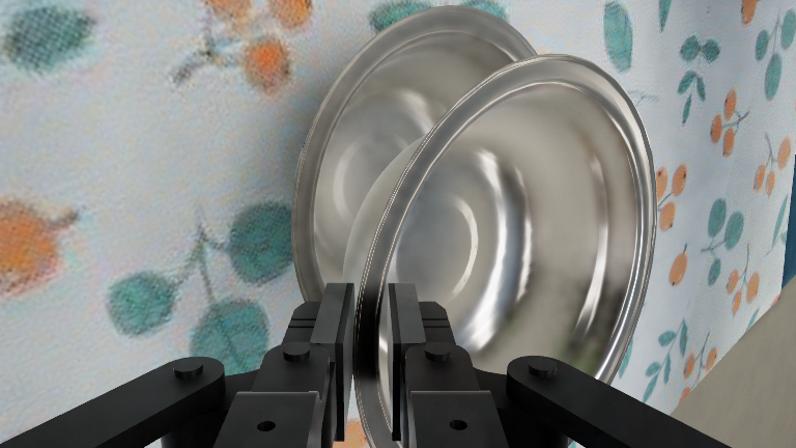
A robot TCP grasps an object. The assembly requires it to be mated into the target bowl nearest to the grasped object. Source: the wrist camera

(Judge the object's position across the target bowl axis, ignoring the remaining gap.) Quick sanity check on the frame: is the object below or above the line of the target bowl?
Below
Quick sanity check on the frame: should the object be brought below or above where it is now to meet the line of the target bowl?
Above
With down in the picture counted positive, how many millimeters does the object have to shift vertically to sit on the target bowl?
-19.5 mm
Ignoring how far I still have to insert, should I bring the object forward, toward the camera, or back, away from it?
I should bring it back.
